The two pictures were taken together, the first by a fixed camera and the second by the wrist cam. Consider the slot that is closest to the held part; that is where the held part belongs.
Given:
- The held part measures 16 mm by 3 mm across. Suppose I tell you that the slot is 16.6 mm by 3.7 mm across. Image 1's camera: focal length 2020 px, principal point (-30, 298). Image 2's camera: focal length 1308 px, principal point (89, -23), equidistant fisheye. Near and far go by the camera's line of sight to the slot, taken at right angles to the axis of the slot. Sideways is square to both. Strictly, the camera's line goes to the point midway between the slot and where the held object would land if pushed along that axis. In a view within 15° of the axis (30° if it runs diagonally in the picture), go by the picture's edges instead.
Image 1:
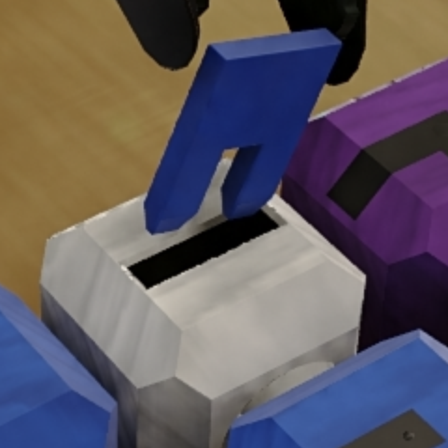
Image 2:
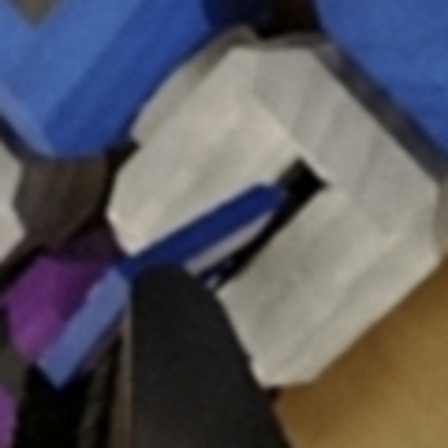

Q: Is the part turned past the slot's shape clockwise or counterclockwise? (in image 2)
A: counterclockwise
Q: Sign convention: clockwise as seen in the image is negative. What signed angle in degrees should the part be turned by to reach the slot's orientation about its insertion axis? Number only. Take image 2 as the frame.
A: -2.0
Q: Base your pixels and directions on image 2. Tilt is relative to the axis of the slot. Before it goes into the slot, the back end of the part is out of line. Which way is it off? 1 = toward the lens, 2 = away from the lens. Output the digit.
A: 2
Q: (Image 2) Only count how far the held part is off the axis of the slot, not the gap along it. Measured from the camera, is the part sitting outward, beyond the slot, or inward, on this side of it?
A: Inward
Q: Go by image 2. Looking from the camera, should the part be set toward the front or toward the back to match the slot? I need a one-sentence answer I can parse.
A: It should be set toward the back.
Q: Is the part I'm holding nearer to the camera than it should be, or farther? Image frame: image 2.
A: It's nearer than it should be.
